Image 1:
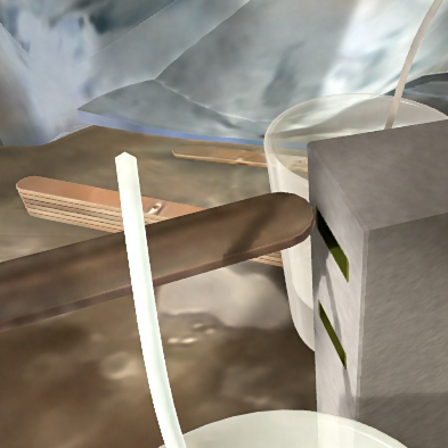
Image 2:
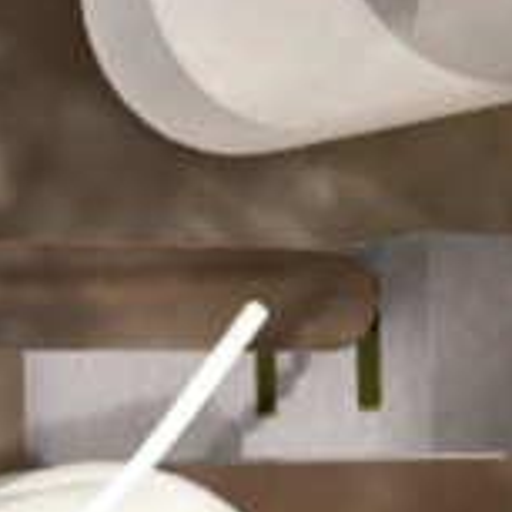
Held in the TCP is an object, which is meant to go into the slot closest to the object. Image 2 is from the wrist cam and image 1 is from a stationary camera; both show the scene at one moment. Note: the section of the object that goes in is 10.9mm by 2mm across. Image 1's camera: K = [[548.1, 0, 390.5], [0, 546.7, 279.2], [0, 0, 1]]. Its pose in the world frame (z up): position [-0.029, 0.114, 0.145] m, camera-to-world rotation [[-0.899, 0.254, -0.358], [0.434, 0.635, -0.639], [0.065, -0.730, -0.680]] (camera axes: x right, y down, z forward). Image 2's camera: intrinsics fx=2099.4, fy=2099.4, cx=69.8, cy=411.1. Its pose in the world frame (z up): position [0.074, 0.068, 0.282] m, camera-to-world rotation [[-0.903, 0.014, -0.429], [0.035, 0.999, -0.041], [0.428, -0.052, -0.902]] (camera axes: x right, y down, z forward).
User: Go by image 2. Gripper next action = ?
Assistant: Tilt the object's rear end 4° to the near side, pivoting on its leading end. Twist it 7° counterclockwise, as seen from its rear end. Shift the object 4.6 mm toward the bottom of the picture and 3.2 mm to the far side. Then slide it straight in.
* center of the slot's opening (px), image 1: [331, 242]
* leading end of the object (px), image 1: [312, 210]
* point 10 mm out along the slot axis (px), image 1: [267, 257]
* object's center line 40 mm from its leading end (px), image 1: [27, 287]
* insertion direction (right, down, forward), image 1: [0.91, -0.24, 0.35]
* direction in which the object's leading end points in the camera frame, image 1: [0.91, -0.30, 0.30]
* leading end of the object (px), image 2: [374, 301]
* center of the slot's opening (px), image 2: [367, 343]
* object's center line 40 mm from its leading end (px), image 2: [21, 293]
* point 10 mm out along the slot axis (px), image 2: [288, 341]
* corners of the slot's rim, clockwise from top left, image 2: [356, 284], [377, 281], [380, 403], [358, 404]
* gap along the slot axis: 1.4 mm
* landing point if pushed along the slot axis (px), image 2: [385, 301]
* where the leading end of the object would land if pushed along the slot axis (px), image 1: [321, 208]

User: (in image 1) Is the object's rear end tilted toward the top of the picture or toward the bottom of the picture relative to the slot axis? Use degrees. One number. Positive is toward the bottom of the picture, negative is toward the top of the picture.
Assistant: 3

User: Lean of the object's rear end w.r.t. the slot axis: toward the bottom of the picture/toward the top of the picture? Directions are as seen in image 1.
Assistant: down

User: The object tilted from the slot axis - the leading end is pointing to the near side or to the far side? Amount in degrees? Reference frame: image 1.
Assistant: near side, 3°
